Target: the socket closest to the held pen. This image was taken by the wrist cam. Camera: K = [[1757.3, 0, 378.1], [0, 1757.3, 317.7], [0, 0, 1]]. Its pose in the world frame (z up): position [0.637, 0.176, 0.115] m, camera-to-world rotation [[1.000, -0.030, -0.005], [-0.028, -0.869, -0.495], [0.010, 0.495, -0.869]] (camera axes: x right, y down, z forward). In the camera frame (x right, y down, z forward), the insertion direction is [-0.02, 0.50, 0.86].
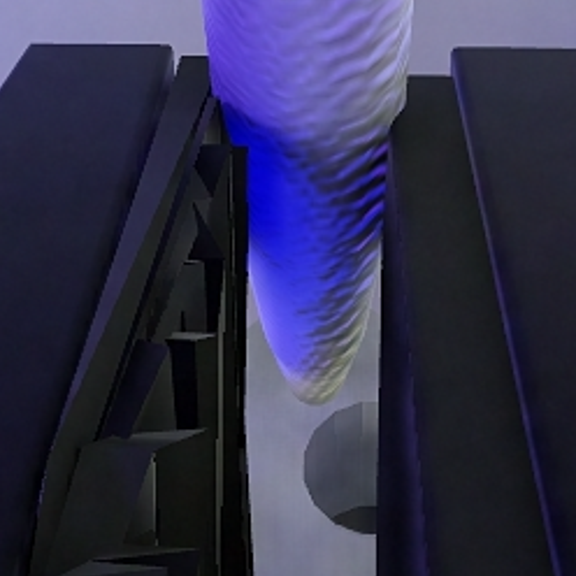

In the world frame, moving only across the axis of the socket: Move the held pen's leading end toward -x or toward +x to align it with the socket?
+x
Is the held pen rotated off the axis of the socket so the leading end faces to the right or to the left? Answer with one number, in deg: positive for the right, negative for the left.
-1
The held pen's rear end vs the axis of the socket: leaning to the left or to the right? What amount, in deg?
1 degree right
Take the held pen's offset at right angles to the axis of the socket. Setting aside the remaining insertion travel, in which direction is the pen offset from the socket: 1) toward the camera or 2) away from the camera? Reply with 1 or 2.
2
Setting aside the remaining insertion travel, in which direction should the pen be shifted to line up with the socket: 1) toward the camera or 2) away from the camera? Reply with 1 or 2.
1
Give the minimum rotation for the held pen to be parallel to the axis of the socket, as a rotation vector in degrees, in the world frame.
[-7, 0, 1]
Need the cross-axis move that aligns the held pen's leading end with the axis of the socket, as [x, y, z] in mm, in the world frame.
[3.6, -2.0, 3.2]
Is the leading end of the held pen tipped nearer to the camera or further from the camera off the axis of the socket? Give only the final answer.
further
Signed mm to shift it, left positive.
-3.7 mm
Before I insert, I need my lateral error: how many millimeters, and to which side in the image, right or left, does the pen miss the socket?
3.7 mm, left
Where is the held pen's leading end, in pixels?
(315, 383)
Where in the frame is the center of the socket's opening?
(376, 466)
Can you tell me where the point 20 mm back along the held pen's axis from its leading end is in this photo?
(314, 240)
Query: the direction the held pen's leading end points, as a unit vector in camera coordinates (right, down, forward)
[-0.03, 0.39, 0.92]
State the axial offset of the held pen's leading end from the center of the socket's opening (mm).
3.8
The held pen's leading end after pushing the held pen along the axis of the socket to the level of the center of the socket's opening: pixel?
(316, 412)
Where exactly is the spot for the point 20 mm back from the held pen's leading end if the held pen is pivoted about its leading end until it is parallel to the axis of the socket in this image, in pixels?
(309, 196)
